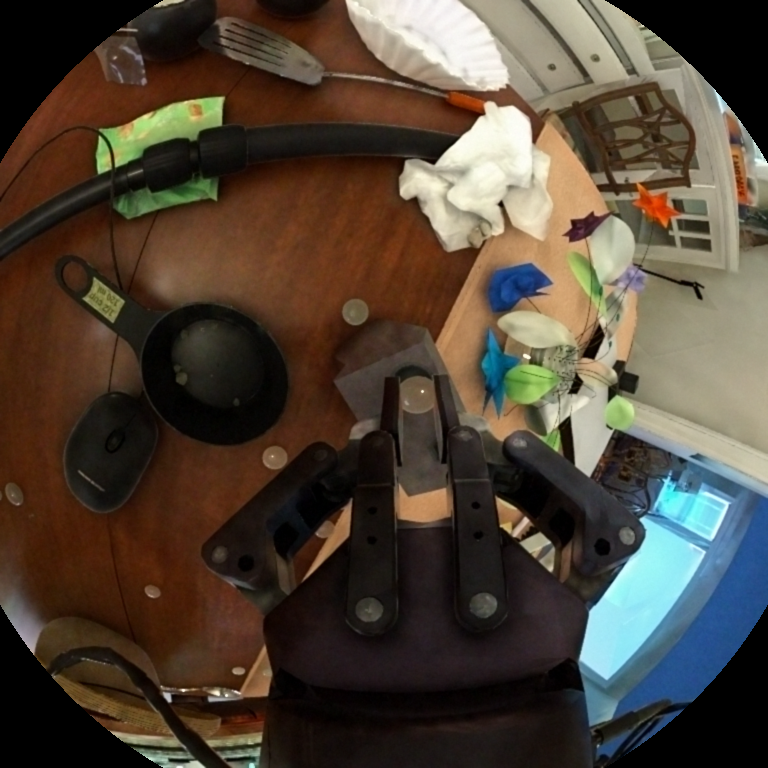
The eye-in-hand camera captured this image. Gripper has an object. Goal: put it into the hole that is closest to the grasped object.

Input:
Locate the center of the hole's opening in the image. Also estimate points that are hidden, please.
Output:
(412, 383)

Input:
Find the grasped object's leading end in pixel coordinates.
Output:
(417, 390)

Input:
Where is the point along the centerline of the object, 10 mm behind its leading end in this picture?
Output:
(417, 403)

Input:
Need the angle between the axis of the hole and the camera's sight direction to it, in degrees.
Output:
27°

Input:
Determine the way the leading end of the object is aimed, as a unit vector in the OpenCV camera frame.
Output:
[0.06, -0.57, 0.82]

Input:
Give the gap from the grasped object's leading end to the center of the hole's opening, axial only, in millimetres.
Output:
20 mm

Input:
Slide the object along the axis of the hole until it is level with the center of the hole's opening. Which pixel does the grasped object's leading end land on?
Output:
(421, 373)

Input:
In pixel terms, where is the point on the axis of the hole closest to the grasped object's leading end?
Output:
(407, 401)

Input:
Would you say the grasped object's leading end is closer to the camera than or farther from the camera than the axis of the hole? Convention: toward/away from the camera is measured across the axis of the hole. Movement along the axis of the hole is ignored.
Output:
Closer

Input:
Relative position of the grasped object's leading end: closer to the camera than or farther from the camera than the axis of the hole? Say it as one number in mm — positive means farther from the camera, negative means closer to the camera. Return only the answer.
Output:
-7

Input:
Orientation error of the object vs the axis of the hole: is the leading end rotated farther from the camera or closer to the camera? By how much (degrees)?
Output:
Closer, 6°

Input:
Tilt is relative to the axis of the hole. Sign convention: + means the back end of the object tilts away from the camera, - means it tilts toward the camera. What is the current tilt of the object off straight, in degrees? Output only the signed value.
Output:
+6

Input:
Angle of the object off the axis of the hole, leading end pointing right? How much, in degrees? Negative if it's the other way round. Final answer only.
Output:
-10

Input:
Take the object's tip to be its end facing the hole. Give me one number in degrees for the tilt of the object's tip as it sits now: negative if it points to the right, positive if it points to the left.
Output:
+10°
